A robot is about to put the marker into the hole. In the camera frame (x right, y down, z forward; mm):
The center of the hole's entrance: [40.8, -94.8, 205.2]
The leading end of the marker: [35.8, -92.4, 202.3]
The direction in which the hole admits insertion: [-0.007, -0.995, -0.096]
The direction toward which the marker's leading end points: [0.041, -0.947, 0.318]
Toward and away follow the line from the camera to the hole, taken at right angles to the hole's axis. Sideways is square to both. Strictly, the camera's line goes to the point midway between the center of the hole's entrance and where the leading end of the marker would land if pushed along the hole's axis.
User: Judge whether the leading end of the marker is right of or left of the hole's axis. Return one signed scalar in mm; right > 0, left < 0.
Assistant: -4
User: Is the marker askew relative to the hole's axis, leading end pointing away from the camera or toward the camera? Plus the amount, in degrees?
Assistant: away, 24°
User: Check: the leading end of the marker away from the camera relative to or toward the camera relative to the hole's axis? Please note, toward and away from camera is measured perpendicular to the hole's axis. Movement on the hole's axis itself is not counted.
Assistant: toward
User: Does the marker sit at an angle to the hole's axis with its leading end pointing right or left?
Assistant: left
